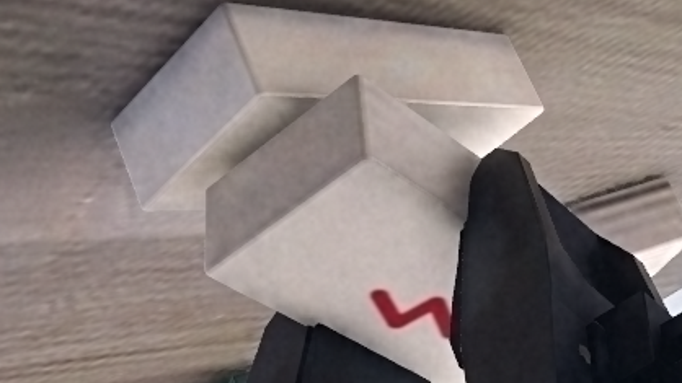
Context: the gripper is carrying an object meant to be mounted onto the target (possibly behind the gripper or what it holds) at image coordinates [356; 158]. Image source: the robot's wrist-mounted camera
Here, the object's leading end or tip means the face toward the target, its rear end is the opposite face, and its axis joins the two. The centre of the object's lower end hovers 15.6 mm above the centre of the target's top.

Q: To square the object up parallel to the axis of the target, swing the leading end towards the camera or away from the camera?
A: Towards
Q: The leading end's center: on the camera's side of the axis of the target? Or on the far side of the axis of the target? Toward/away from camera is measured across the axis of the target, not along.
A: Camera's side
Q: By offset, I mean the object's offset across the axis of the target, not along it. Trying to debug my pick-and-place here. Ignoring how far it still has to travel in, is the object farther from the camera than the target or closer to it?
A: Closer
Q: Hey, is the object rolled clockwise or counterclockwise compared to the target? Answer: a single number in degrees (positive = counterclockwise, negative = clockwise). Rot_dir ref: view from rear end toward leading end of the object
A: -9
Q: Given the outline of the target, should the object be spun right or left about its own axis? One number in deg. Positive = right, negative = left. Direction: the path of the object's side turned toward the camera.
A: -9
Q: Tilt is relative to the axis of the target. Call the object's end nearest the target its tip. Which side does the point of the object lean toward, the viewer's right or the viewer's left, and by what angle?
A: The viewer's right, 13°
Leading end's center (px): [430, 228]
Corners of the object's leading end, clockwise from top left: [202, 189], [356, 68], [637, 264], [487, 350]
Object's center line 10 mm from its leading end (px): [438, 284]
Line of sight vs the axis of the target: 68°
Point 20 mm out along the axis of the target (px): [408, 276]
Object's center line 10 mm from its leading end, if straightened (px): [458, 290]
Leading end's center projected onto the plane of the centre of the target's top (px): [389, 136]
